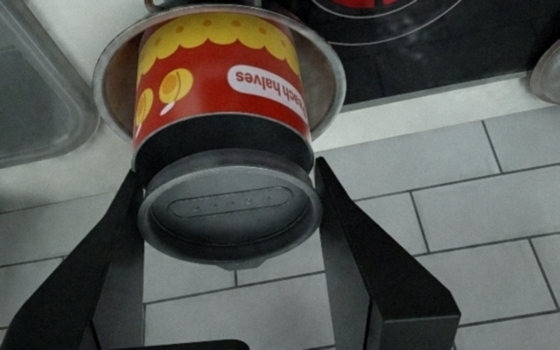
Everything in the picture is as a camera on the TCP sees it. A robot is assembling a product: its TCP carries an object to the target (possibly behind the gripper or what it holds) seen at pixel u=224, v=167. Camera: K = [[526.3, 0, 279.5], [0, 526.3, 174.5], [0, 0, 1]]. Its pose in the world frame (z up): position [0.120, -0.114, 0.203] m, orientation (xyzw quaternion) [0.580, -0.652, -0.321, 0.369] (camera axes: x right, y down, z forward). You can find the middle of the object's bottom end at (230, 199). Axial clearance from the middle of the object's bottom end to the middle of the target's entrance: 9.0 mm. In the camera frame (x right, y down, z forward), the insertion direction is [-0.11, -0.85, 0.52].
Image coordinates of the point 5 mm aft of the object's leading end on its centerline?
(231, 211)
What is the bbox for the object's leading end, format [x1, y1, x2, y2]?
[144, 146, 313, 241]
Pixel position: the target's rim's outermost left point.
(136, 172)
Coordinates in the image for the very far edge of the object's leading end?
(233, 241)
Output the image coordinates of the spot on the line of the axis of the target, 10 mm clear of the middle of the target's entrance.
(226, 191)
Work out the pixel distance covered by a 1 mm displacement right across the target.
2.8
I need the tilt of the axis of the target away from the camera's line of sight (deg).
57°
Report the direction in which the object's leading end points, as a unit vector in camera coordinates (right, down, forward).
[-0.10, -0.80, 0.59]
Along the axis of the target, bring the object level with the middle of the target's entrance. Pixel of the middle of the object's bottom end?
(229, 178)
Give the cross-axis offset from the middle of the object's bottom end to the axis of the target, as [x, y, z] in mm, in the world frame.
[8.4, 0.4, 0.0]
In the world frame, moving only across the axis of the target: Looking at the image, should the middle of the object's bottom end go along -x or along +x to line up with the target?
+x
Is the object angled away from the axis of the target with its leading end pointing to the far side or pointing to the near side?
Far side
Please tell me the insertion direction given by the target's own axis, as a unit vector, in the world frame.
[0.00, 0.00, -1.00]
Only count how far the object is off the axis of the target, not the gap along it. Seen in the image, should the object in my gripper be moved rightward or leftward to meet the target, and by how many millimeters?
Leftward, 1.3 mm
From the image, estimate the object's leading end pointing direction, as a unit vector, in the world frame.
[-0.08, 0.00, -1.00]
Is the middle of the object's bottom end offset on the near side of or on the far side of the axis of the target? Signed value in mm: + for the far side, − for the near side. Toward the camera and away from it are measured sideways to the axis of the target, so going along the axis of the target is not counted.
8.3
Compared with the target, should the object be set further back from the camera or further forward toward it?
Further forward
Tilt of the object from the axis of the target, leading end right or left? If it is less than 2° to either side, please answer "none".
none
